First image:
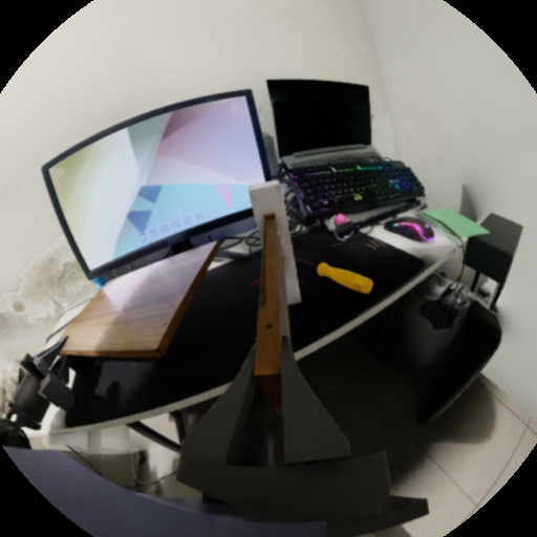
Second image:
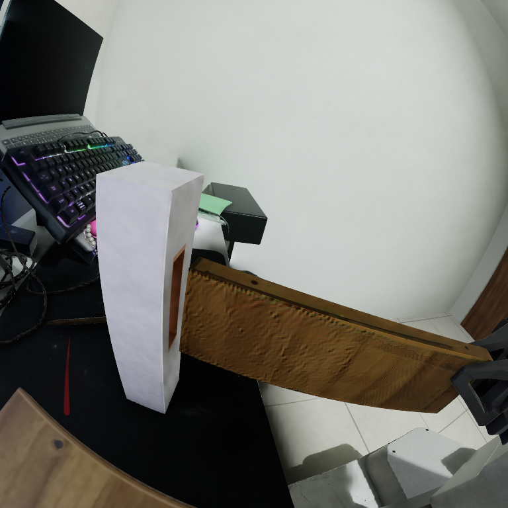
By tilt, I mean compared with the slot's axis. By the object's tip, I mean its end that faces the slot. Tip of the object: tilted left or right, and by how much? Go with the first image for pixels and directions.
Right by 5°
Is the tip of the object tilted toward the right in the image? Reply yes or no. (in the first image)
yes
